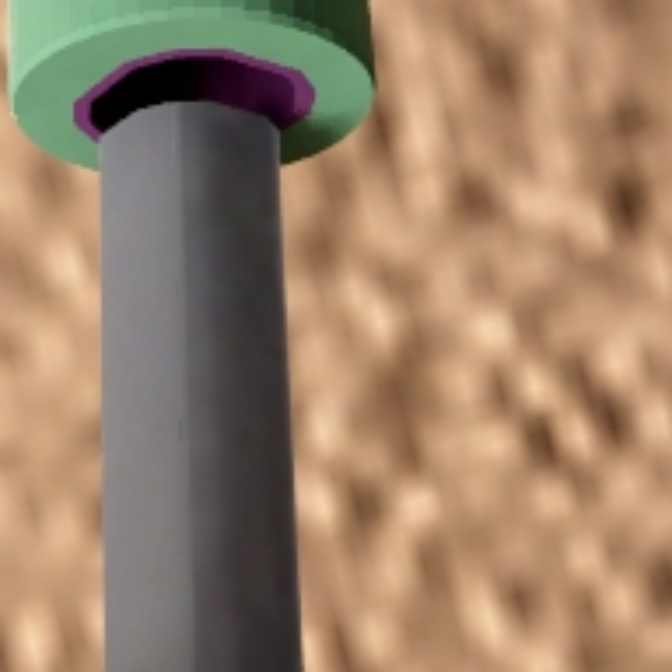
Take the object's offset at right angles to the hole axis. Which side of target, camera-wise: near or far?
Far.
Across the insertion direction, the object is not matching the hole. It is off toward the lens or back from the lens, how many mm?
Back from the lens, 4 mm.
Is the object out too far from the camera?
Yes
